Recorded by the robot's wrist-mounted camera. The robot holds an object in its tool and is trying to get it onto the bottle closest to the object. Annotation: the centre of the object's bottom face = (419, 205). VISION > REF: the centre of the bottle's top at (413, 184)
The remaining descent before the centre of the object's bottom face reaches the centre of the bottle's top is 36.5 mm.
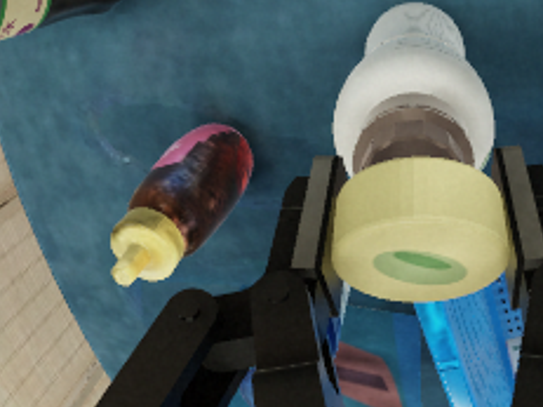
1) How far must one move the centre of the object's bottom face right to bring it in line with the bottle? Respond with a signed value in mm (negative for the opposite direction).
-1.6

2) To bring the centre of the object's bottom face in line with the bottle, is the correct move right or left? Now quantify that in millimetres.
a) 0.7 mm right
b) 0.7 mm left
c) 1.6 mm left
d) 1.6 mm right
c

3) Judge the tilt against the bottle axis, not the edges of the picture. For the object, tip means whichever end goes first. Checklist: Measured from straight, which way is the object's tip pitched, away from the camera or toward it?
The tip is pitched 27.3° toward the camera.

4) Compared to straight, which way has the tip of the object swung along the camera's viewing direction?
Toward the camera

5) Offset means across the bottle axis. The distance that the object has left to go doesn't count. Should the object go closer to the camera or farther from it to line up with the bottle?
Farther

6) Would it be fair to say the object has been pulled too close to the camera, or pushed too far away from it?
pulled
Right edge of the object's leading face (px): (500, 202)
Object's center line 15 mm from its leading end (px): (420, 257)
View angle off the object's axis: 55.3°
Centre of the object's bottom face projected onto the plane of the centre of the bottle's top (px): (418, 150)
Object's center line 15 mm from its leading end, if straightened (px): (419, 236)
